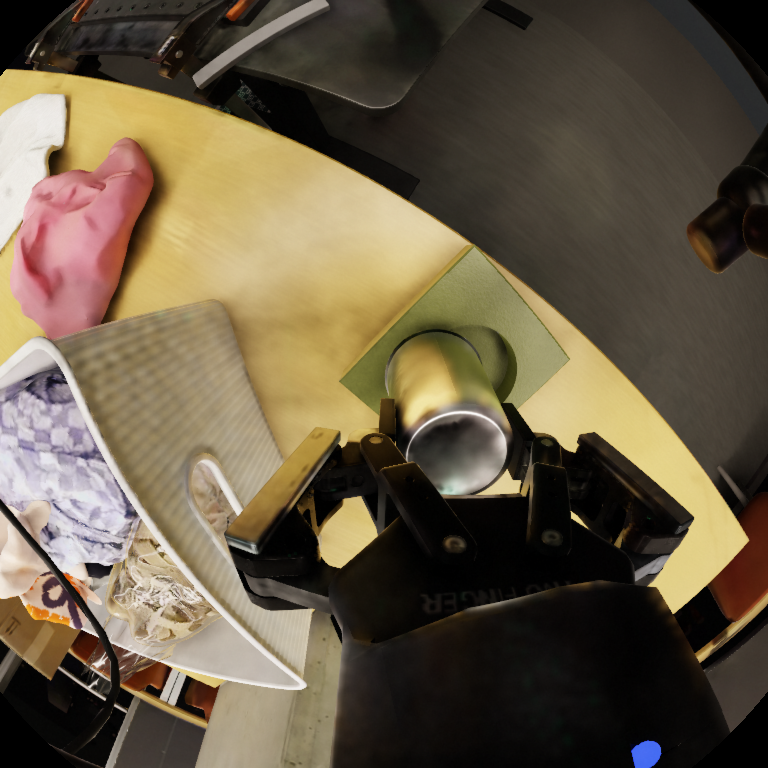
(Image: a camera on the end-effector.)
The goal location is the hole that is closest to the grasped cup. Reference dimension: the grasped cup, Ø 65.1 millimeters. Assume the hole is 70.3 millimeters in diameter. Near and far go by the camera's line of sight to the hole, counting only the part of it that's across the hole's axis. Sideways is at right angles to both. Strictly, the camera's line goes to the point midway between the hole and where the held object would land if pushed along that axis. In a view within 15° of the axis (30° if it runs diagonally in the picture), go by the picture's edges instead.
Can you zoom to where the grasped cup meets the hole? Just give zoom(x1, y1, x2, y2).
zoom(260, 170, 600, 510)
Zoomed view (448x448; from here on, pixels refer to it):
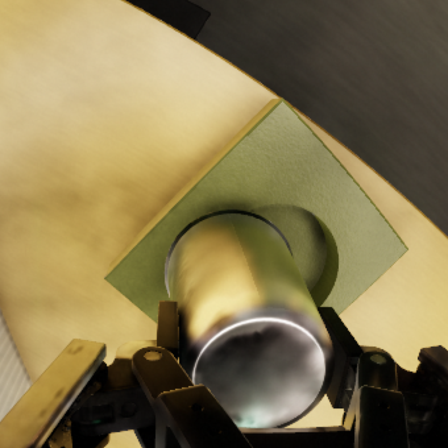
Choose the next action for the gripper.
Shift the grasped cup 22.8 mm right and 14.4 mm farther from the camera. Then push it straight in.
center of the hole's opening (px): (276, 268)
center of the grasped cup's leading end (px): (230, 272)
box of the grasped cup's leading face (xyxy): [164, 209, 293, 330]
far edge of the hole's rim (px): (299, 321)
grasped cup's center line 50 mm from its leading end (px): (243, 319)
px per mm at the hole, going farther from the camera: 1.7
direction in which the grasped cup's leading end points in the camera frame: [0.03, -0.38, 0.92]
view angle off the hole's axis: 23°
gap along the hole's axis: 12.8 mm
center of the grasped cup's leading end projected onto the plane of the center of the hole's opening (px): (227, 264)
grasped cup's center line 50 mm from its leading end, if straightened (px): (244, 317)
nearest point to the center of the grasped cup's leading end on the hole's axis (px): (282, 277)
